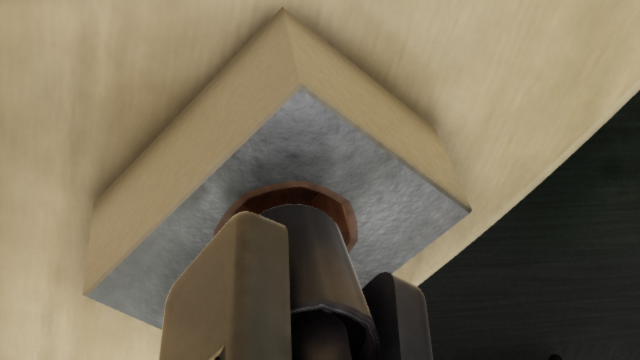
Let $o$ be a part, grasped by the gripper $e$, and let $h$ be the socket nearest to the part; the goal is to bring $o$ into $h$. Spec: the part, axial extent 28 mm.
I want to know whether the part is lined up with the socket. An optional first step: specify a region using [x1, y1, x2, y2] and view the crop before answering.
[150, 50, 460, 360]
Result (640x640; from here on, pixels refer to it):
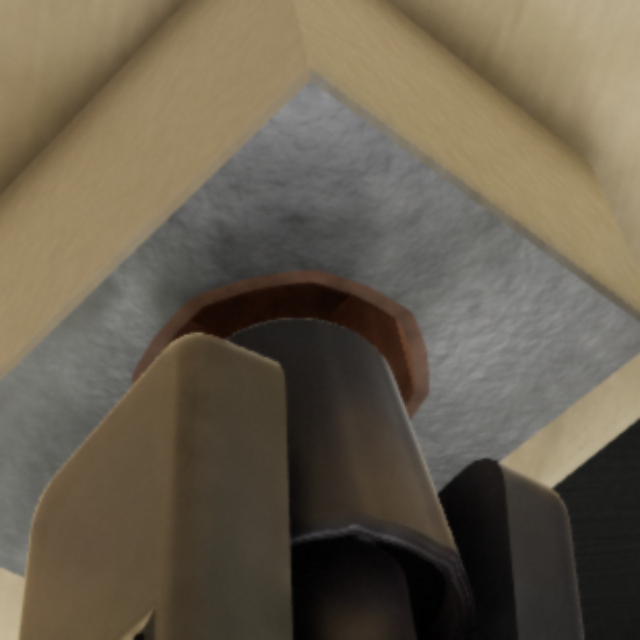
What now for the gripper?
Swing the part's rear end 7 degrees further from the camera, pivoting on its leading end. Shift the part 3.0 mm further from the camera. Then guide it straight in.
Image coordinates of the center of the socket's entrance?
(283, 385)
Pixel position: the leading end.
(288, 404)
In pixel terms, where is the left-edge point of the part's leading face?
(180, 423)
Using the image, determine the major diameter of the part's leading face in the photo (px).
219 px
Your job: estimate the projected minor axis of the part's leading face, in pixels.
170 px
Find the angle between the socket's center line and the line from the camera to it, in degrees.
45 degrees
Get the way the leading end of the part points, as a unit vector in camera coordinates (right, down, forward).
[-0.14, -0.55, 0.83]
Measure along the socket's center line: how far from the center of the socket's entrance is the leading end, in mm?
5.1 mm
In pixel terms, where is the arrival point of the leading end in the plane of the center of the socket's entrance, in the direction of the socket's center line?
(281, 356)
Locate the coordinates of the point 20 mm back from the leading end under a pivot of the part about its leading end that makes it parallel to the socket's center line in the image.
(325, 629)
